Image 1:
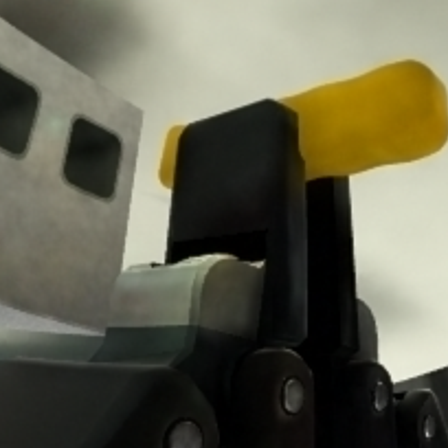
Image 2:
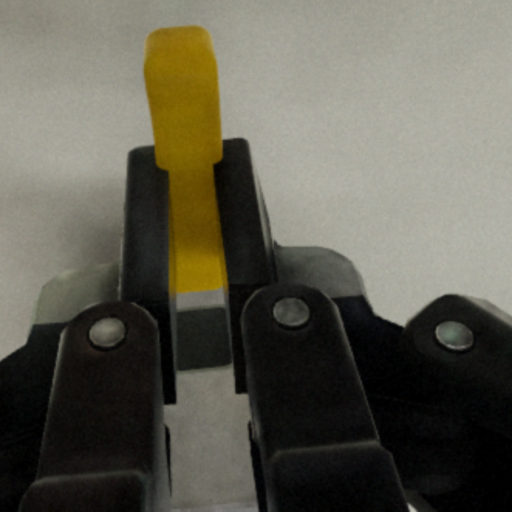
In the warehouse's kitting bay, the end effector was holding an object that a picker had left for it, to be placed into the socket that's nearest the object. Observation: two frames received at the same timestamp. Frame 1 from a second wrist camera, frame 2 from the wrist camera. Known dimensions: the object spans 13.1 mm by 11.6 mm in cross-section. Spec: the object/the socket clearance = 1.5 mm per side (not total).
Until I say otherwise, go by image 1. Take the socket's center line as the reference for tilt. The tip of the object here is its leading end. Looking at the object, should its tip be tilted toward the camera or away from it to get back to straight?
toward
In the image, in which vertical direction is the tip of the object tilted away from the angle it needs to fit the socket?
Up
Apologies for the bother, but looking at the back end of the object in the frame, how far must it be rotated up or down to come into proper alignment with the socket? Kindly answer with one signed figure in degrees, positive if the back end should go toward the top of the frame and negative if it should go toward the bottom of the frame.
+2°
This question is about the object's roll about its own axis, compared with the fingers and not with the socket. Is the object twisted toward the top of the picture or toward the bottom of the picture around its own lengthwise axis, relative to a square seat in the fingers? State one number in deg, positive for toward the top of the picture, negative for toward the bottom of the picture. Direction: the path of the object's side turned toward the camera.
2
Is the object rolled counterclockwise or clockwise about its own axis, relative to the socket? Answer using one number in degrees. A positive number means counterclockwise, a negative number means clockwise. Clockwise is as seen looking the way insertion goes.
-2
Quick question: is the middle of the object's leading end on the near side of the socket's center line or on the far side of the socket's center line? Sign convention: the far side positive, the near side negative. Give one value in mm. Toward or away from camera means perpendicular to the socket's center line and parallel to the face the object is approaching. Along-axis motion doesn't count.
-3.2
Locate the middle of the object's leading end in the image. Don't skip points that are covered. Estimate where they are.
(175, 165)
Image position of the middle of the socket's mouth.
(93, 158)
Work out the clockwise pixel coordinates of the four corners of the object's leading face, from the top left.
(162, 127), (197, 148), (188, 202), (151, 183)
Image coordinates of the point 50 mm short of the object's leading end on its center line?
(426, 105)
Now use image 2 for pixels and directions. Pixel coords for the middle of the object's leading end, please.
(197, 273)
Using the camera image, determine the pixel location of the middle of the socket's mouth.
(200, 337)
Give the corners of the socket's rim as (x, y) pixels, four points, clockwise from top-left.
(166, 311), (231, 306), (238, 365), (167, 372)
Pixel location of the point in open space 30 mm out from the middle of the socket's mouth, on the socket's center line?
(194, 231)
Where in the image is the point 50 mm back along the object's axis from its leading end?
(177, 51)
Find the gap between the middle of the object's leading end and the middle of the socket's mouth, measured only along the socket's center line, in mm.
24.9 mm
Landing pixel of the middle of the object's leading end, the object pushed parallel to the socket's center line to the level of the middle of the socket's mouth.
(203, 361)
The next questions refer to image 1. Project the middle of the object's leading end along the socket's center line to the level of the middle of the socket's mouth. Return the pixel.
(89, 184)
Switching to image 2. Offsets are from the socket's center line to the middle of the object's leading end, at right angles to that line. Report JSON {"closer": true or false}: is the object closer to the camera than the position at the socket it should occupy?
{"closer": true}
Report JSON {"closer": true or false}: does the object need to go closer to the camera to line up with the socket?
{"closer": false}
